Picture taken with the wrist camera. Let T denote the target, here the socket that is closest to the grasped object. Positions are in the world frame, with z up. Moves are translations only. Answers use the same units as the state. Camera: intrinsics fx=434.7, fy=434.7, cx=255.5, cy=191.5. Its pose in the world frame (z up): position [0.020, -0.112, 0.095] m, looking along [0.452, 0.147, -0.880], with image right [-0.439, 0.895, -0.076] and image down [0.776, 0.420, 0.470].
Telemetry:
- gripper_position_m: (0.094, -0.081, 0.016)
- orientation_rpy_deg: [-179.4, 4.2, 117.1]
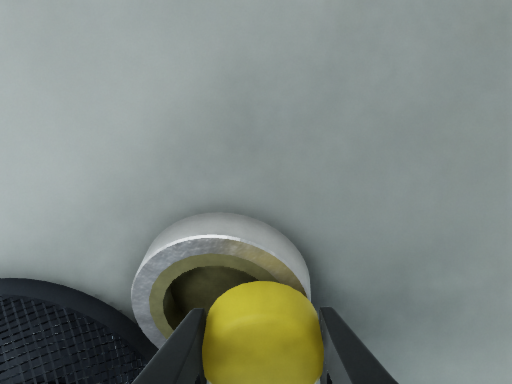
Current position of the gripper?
(0.094, -0.081, 0.016)
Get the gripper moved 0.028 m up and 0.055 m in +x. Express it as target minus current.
(0.055, 0.000, 0.028)
